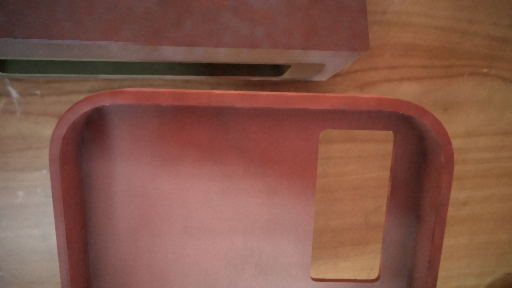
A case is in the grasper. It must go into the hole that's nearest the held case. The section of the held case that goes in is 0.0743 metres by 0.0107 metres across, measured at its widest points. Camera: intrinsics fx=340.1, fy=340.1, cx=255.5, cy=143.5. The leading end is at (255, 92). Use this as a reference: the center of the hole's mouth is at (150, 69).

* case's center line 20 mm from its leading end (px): (252, 192)
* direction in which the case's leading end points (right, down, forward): [0.03, -0.98, -0.21]
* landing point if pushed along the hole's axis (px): (251, 23)
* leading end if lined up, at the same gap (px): (151, 119)

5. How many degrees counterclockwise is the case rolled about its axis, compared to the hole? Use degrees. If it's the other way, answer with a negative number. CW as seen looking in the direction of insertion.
11

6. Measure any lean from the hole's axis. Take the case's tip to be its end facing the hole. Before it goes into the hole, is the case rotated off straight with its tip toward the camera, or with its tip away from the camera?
It's rotated with its tip toward the camera.

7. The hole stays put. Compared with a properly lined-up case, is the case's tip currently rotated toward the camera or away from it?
The tip is rotated 17° toward the camera.

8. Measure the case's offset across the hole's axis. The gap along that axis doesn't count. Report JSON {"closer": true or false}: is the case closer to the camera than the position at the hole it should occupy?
{"closer": true}

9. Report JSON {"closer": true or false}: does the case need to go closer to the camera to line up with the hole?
{"closer": false}
